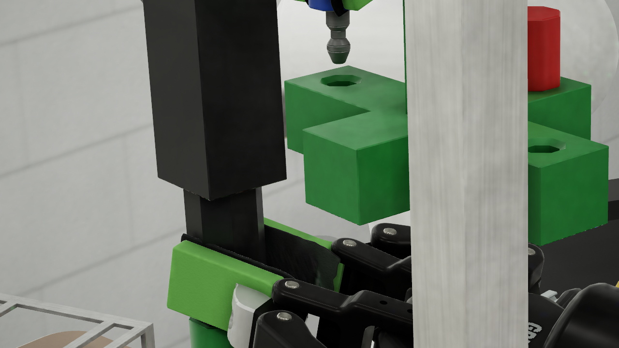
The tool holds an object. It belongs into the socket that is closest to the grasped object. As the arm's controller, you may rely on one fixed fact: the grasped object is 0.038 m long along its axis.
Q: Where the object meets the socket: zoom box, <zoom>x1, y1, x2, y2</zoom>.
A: <zoom>300, 0, 400, 100</zoom>
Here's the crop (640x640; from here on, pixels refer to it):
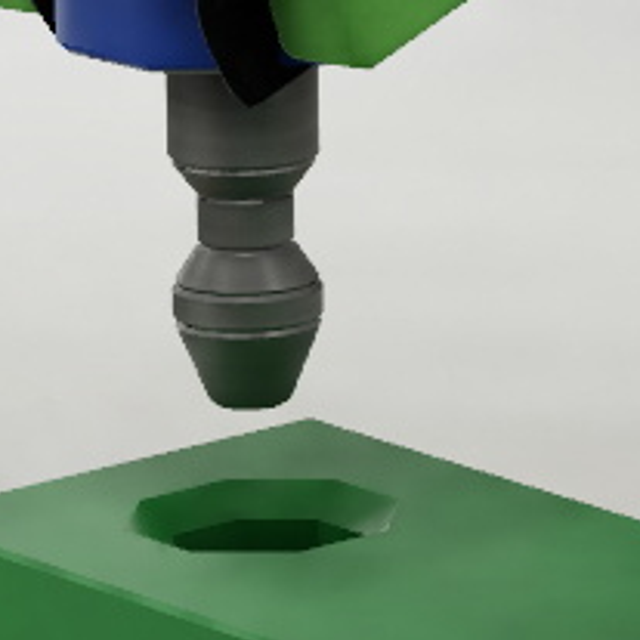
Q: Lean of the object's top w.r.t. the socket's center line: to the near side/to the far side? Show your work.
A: If it were straight, the object would be seen about 75° from end-on
It's seen about 77° from end-on
Its top leans 77 - 75 = 2° to the far side, so its leading end points to the near side
=> far side
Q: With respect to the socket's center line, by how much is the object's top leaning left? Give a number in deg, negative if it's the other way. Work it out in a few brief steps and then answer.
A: Leading end at [250, 403]
10 mm back along its center line: [244, 190]
If it were straight, that would be at [242, 192]
The difference has a component of 2.5 px right
At about 21.86 px/mm, that's 2.5 / 21.86 = 0.1 mm
Its top leans asin(0.1 / 10) = 1° that way, so its leading end points left
=> -1
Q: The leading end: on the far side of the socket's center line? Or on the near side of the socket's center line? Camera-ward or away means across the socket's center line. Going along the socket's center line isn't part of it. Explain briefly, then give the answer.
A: Leading end at [250, 403], socket at [262, 515]
Gap along the axis ≈ 3.3 mm
Pushed straight in, it lands at [253, 473]
Its miss has a component of 42.7 px to the far side
Scale that way ≈ 5.99 px/mm
Offset = 42.7 / 5.99 = 7.1 mm
=> far side
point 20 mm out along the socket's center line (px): [245, 87]
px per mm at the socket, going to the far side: 6.1
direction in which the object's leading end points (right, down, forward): [0.03, 0.96, 0.29]
